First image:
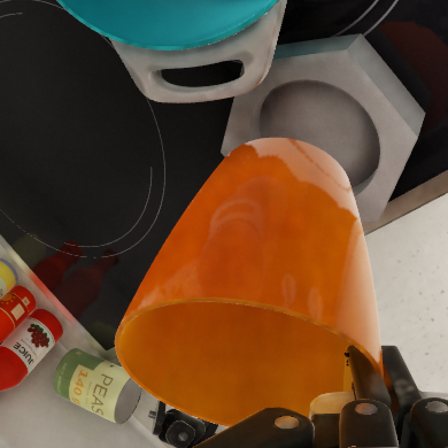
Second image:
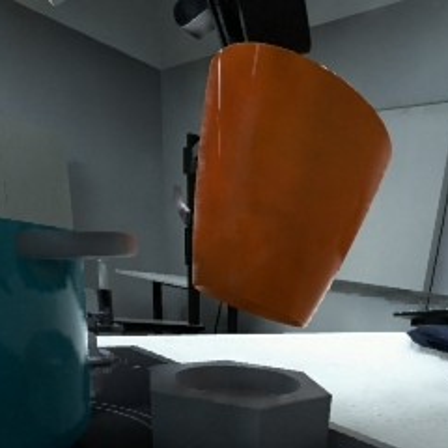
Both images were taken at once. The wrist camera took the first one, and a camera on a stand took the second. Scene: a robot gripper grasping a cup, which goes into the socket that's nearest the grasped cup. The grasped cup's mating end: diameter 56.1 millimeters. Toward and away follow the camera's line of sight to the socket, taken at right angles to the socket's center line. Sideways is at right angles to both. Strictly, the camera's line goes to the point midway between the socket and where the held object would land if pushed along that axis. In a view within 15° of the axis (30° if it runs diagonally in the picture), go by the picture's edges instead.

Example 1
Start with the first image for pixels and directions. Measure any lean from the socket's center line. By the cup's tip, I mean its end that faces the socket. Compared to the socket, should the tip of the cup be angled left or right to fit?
Right.
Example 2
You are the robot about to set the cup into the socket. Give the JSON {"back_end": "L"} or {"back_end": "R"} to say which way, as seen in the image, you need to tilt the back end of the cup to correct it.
{"back_end": "L"}
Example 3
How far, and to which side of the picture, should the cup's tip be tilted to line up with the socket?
16° to the right
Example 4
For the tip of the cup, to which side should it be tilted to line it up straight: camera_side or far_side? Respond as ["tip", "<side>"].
["tip", "far_side"]
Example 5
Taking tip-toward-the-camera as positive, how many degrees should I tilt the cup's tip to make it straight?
-6 degrees
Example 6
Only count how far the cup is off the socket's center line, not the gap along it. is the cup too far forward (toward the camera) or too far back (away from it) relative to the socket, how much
too far back, 3.8 mm
